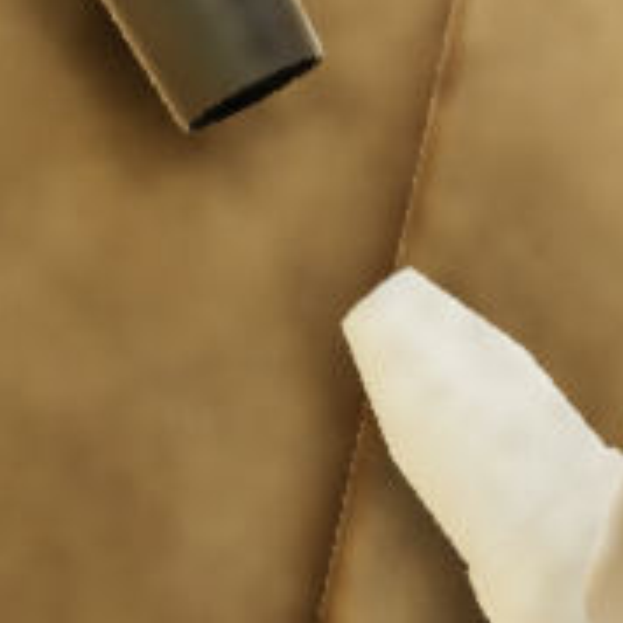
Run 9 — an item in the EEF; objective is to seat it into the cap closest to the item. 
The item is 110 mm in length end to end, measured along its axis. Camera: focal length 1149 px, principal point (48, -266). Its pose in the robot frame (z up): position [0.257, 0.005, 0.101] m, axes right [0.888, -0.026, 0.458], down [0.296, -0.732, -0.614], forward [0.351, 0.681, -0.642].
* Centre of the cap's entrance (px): (253, 91)
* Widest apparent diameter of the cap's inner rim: 153 px
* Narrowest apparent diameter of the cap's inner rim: 19 px
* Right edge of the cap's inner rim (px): (321, 54)
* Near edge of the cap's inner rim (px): (248, 82)
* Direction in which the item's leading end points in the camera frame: [-0.52, -0.60, 0.60]
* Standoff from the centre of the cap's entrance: 20 mm
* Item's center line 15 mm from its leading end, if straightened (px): (474, 477)
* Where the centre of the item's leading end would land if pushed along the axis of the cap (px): (264, 90)
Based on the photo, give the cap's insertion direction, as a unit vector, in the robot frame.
[-0.45, 0.89, 0.01]
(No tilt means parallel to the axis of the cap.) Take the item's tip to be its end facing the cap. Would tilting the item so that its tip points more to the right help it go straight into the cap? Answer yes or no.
yes
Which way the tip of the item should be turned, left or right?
It should be turned to the right.
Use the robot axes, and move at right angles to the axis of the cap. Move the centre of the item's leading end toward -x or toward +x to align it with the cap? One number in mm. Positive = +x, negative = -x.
-3
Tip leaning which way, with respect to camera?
Away from the camera.
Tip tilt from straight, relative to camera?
11.4° away from the camera.
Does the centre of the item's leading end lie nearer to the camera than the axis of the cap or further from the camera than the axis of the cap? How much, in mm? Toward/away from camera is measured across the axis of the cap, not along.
Hard to tell from this view: somewhere between 0 mm and 12 mm further. A closer look or another angle would help.
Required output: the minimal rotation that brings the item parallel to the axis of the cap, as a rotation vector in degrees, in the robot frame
[14, 7, 1]
